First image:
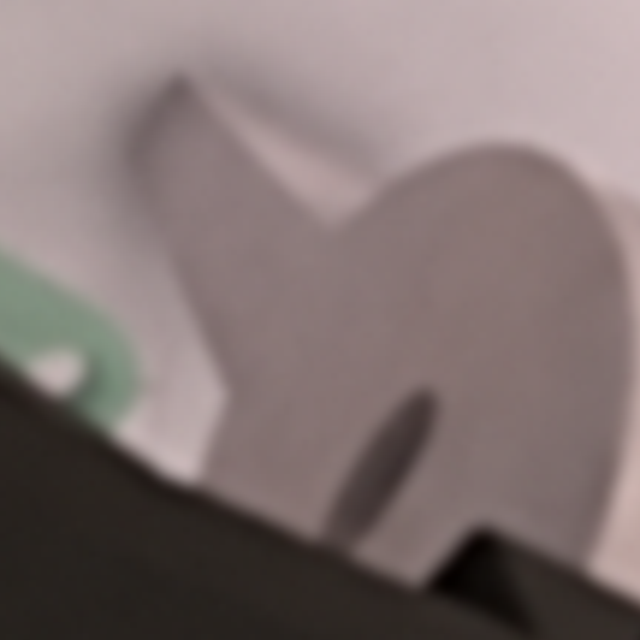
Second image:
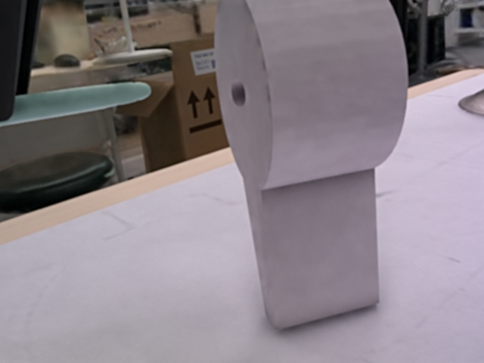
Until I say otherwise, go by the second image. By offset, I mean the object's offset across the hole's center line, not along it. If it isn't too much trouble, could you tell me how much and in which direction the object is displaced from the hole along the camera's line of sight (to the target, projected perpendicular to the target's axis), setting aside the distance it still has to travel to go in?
1 mm toward the camera
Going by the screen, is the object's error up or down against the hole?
The error is up on the screen.
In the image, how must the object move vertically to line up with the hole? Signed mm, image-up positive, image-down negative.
-5 mm
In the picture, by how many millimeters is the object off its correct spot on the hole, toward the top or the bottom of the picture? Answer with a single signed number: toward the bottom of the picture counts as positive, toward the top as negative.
-5 mm
